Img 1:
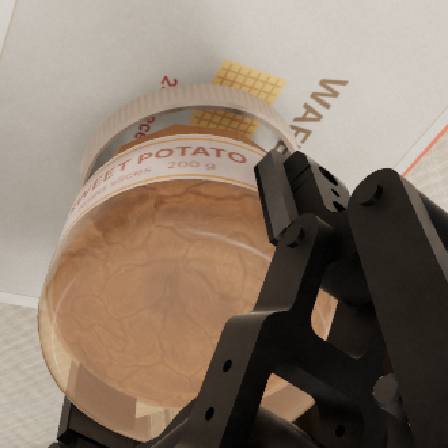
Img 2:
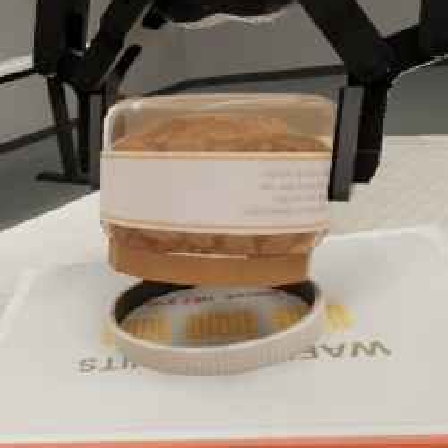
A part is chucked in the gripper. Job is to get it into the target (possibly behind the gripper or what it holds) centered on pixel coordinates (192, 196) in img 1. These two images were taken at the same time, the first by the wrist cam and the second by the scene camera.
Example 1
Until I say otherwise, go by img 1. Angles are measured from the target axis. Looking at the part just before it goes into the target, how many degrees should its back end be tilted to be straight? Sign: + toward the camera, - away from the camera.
-15°
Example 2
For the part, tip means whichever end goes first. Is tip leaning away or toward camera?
away
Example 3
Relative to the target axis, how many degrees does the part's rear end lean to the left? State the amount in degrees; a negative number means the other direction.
6
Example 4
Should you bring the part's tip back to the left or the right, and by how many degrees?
The left, 6°
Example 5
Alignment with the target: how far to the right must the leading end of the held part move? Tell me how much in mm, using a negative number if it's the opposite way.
1
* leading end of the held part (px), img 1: (193, 224)
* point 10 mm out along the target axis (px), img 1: (194, 215)
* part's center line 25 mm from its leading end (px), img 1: (191, 266)
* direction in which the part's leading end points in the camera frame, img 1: [0.09, -0.50, 0.86]
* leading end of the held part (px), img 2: (204, 267)
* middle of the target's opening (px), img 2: (209, 300)
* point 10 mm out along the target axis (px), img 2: (207, 277)
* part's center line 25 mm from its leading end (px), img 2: (210, 204)
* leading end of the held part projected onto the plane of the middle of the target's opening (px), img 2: (208, 299)
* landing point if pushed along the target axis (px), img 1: (189, 196)
